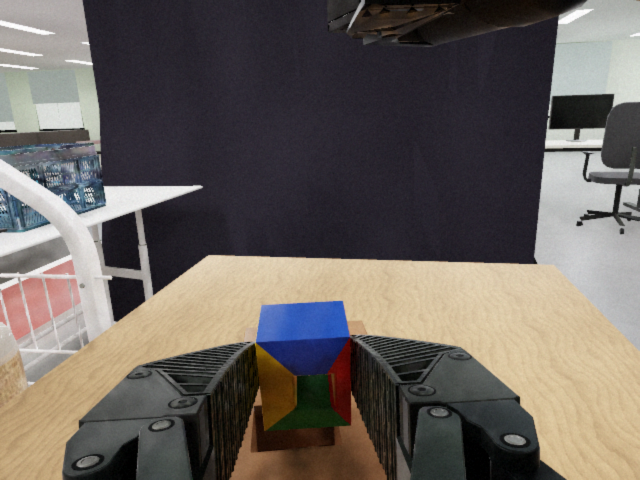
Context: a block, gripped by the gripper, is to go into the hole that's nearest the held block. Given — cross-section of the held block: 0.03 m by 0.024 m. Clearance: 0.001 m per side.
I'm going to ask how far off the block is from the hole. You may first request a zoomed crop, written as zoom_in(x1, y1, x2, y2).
zoom_in(170, 240, 410, 480)
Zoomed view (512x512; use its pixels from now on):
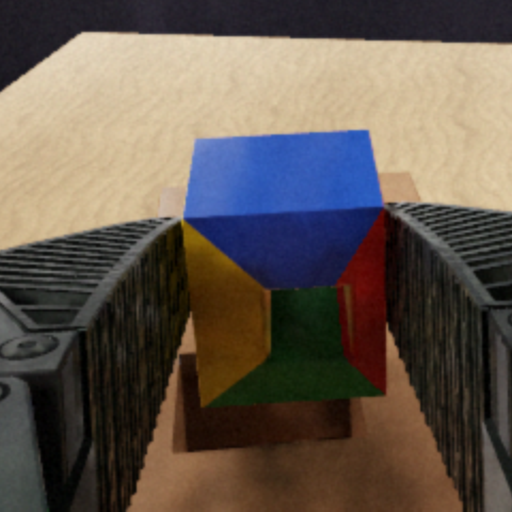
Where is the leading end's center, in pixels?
(293, 351)
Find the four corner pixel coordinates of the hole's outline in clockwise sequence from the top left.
(179, 353), (349, 340), (368, 436), (171, 454)
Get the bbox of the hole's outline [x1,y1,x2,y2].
[171, 340, 368, 454]
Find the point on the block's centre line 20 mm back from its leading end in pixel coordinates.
(287, 253)
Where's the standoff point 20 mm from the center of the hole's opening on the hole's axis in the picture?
(262, 292)
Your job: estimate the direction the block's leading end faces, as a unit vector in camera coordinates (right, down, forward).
[0.04, 0.93, 0.36]
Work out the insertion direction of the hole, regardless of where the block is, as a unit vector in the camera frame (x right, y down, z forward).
[0.03, 0.96, 0.27]
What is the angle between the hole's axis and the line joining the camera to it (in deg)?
52 degrees
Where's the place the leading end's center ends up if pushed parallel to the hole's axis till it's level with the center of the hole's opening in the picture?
(294, 393)
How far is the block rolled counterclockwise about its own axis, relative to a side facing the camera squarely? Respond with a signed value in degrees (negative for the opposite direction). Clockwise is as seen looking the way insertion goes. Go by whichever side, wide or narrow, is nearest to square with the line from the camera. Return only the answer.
-1
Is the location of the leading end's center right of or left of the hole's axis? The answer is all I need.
Right
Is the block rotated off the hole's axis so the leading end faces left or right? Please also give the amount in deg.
Right, 1 degree
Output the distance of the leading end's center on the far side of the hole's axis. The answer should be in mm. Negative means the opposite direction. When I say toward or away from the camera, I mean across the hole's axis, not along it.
-1
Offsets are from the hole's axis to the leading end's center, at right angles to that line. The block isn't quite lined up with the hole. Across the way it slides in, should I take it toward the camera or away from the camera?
away
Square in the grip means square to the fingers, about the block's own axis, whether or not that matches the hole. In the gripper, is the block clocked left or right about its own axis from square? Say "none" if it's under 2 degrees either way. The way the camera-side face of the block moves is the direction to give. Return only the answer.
none
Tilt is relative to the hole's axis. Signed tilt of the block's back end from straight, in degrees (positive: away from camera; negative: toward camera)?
-5°
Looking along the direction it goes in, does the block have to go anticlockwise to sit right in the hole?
Yes
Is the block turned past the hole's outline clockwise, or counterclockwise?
clockwise
